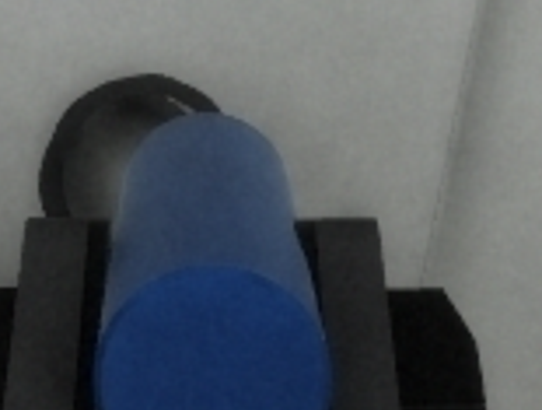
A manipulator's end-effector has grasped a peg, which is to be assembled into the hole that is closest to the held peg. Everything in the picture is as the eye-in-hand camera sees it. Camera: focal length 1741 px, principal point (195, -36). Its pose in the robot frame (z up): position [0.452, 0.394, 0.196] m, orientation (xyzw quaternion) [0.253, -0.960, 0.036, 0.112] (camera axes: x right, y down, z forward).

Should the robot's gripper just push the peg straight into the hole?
No. Swing the peg's tail end 14° right and 8° up in the image, pivoting on its leading end. Move the peg 2.0 mm left. Then guide it straight in.
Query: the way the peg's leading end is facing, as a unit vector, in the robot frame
[-0.14, -0.23, -0.96]
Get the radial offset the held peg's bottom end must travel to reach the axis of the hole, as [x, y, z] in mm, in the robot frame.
[1.6, 1.3, 0.0]
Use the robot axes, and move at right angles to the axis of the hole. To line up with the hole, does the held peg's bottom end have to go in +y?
Yes
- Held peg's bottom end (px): (205, 193)
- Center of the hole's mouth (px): (144, 176)
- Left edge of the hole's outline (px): (61, 178)
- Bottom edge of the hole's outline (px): (144, 260)
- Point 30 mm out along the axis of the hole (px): (213, 212)
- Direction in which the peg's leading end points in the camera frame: [0.00, -0.12, 0.99]
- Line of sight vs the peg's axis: 14°
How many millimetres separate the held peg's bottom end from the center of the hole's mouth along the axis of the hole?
Can't tell exactly from nearly end-on: roughly 7 to 26 mm. A side view would settle it.
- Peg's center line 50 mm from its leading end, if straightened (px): (383, 279)
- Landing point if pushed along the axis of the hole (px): (163, 173)
